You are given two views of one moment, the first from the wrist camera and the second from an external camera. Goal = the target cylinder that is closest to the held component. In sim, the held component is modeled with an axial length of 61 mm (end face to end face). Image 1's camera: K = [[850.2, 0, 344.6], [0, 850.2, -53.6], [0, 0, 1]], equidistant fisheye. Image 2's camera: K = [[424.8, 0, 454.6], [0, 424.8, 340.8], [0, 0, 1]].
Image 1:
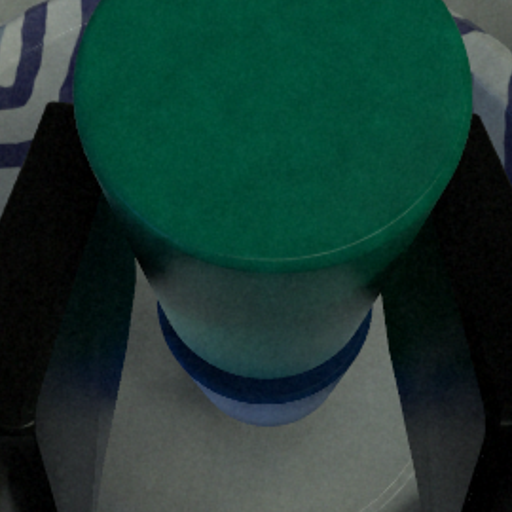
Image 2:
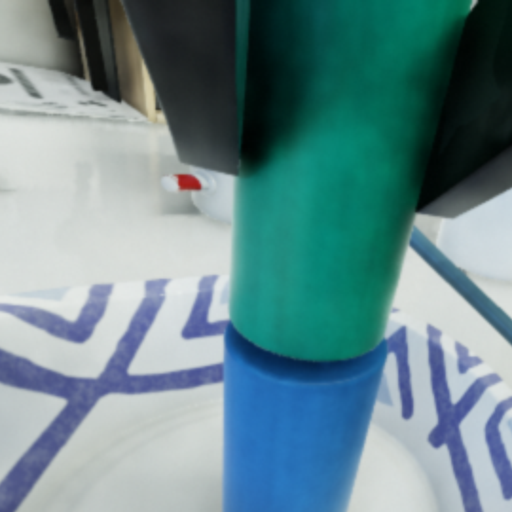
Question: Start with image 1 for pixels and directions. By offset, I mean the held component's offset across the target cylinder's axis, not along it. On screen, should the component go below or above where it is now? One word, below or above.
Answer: below

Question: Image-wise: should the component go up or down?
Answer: Down

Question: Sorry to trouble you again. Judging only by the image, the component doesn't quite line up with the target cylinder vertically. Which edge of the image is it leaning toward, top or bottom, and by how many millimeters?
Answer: Top, 2.6 mm
